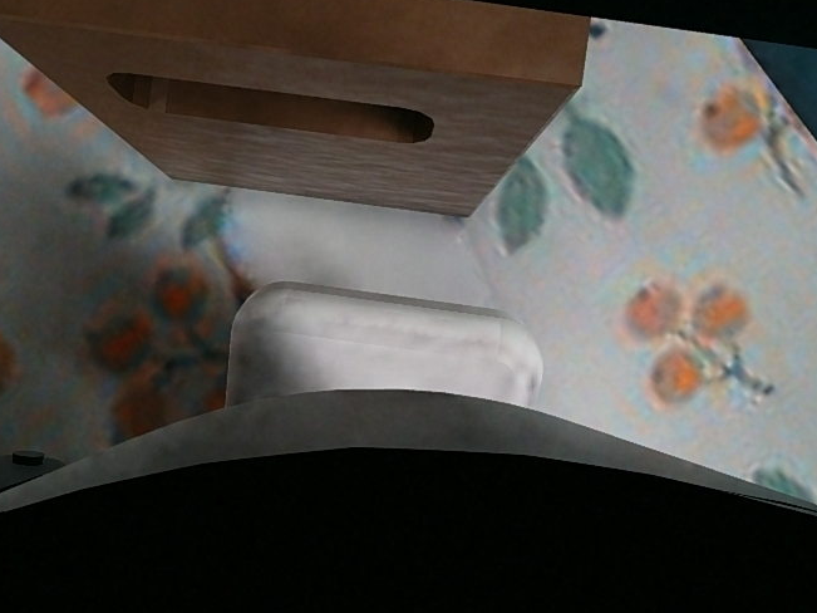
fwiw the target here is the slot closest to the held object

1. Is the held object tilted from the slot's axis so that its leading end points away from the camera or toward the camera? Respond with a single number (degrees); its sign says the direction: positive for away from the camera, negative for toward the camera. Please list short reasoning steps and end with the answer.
If it were straight, the held object would be seen about 86° from end-on
It's seen about 104° from end-on
Its tail end leans 104 - 86 = 18° away from the camera, so its leading end points toward the camera
Answer: -18

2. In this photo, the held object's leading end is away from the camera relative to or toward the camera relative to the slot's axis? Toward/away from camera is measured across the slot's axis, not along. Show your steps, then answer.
Leading end at [395, 298], slot at [272, 110]
Gap along the axis ≈ 37.6 mm
Pushed straight in, it lands at [419, 124]
Its miss has a component of 7.8 px toward the camera
Scale that way ≈ 1.43 px/mm
Offset = 7.8 / 1.43 = 5.5 mm
Answer: toward

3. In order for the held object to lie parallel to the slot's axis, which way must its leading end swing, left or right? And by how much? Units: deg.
1° right

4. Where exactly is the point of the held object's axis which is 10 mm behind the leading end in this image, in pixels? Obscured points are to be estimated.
[388, 342]

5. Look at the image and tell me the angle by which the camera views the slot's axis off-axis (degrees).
73

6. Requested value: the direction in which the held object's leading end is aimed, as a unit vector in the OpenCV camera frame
[0.13, -0.95, -0.29]

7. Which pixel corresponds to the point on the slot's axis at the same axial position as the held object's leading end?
[249, 279]
